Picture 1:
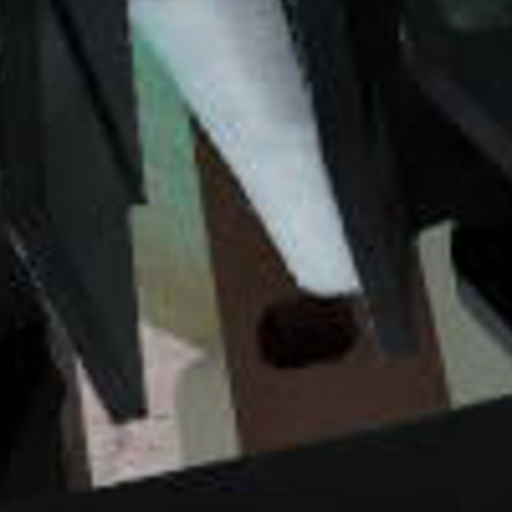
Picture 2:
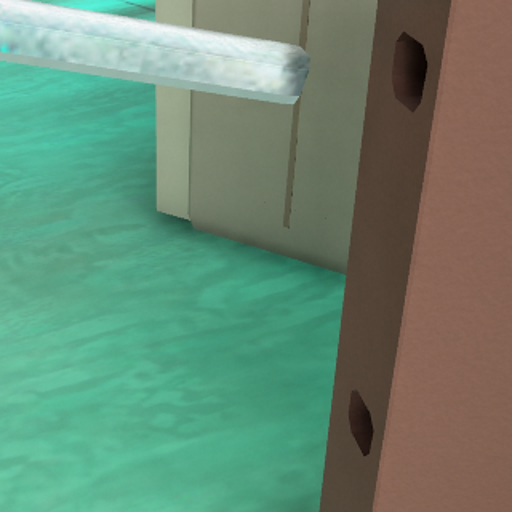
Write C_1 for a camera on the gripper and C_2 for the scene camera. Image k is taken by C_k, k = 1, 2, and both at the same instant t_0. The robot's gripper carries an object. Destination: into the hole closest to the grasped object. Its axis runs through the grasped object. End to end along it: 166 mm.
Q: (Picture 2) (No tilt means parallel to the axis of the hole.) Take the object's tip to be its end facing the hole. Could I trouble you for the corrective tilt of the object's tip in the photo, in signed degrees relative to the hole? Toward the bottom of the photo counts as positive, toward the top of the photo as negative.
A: -14°
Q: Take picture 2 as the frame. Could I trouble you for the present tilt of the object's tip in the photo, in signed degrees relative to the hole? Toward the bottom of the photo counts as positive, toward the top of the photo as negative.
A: +14°
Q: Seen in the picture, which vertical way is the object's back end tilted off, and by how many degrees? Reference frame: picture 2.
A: Up, 14°
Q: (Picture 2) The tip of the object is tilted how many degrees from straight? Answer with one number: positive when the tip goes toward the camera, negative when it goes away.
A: -5°
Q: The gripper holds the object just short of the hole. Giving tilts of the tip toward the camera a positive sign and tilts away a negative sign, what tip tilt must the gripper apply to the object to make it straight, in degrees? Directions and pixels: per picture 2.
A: +5°
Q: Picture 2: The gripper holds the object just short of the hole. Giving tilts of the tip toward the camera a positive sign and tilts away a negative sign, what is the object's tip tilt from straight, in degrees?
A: -5°
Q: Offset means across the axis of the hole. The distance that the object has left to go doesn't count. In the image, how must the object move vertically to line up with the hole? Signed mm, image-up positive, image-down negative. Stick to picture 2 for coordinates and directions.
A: -0.9 mm
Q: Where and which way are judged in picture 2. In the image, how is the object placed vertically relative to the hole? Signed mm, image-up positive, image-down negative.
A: +0.9 mm
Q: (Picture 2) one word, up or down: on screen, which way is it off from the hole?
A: up
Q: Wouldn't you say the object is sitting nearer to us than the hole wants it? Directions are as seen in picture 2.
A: No
